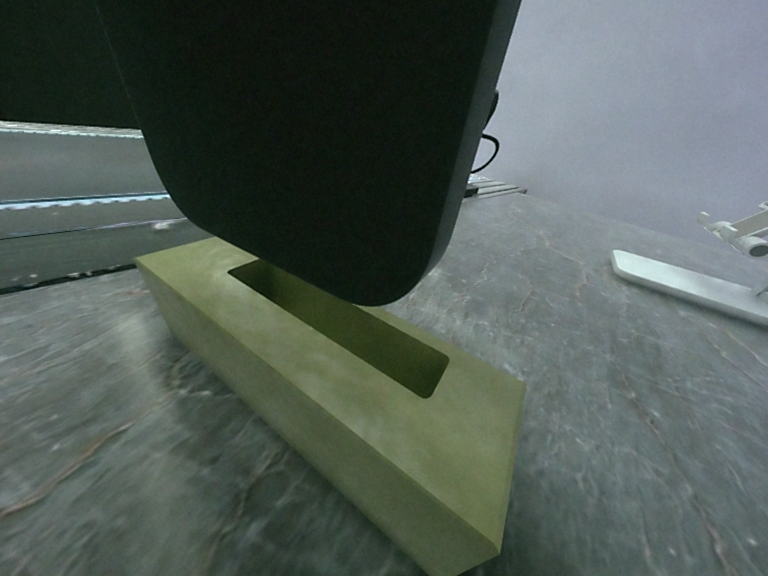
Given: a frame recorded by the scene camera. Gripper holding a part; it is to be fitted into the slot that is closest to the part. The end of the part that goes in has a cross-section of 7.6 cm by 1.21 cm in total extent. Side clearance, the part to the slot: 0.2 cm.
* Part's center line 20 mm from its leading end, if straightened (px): [269, 162]

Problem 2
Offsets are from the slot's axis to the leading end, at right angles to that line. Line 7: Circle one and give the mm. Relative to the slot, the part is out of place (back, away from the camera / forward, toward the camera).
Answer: Forward, toward the camera, 2.9 mm

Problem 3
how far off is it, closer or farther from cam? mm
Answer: closer, 2.9 mm
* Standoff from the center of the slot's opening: 21.5 mm
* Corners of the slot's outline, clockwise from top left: [224, 271], [264, 256], [451, 358], [428, 402]
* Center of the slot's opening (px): [324, 309]

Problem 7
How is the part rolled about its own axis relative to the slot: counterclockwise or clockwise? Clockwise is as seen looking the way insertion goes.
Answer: Counterclockwise

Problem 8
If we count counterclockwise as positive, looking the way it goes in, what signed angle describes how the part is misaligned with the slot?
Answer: 2°
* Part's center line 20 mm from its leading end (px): [269, 162]
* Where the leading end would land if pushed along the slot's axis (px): [288, 319]
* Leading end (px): [280, 253]
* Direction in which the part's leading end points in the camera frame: [-0.12, 0.82, 0.55]
